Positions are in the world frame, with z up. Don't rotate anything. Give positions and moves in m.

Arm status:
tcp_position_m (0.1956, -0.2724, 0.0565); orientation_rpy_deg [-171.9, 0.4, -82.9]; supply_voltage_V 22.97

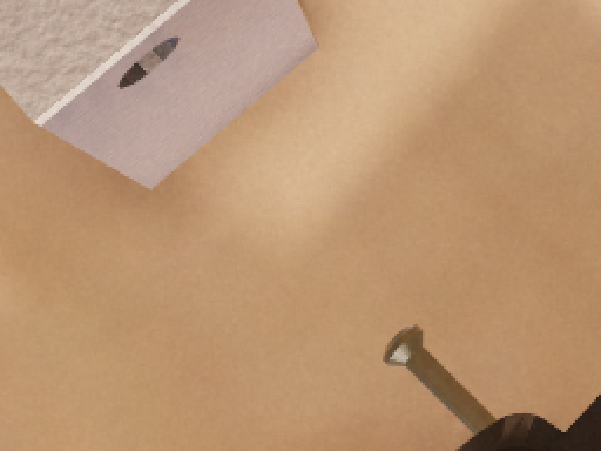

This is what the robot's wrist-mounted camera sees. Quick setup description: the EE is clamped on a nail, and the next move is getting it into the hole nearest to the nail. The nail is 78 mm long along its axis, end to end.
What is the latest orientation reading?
[-171.9, 0.4, -82.9]
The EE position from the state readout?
(0.1956, -0.2724, 0.0565)
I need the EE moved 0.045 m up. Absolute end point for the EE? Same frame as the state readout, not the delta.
(0.1956, -0.2724, 0.1015)
